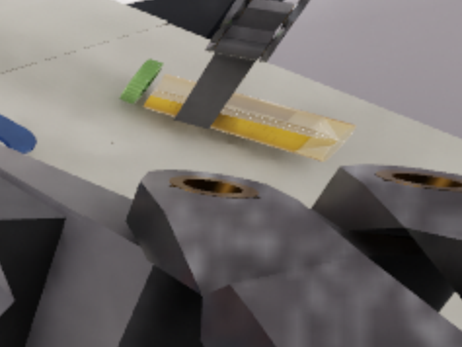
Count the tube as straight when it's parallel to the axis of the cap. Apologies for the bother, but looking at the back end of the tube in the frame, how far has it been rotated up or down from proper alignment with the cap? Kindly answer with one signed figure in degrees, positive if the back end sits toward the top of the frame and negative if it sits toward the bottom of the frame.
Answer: +4°

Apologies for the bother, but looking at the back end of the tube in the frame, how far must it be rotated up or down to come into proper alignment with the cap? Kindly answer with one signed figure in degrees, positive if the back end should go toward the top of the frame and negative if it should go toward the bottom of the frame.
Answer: -4°

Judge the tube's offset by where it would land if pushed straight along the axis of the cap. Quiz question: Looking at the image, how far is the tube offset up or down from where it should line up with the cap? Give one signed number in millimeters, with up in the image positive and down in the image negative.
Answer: -3 mm
